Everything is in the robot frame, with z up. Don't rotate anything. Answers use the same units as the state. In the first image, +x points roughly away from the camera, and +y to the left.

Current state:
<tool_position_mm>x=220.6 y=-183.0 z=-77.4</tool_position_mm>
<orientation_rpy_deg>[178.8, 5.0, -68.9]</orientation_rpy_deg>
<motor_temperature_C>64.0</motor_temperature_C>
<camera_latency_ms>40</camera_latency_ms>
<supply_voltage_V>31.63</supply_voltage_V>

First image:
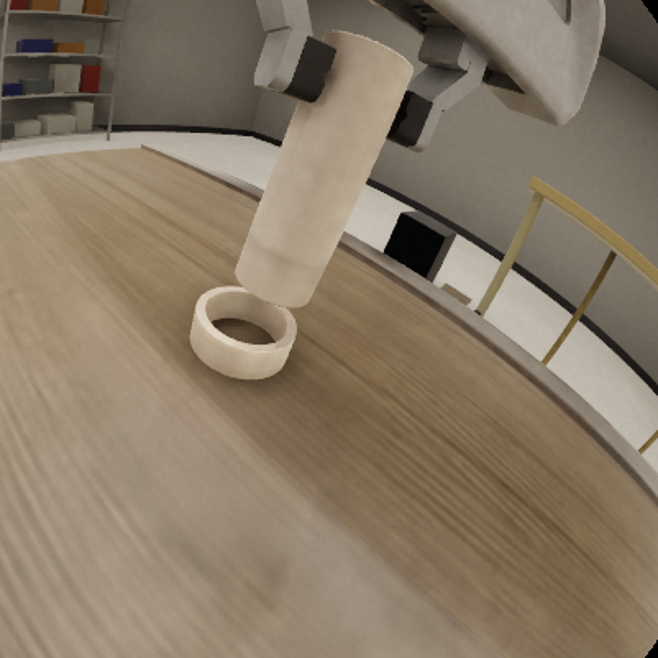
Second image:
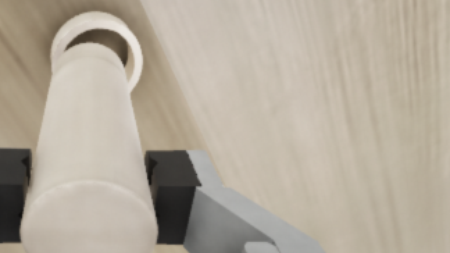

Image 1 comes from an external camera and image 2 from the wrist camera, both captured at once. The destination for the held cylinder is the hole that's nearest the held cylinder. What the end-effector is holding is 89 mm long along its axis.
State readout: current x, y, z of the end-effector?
x=220.6 y=-183.0 z=-77.4

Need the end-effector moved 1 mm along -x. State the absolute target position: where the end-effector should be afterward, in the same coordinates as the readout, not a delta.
x=219.6 y=-183.0 z=-77.4
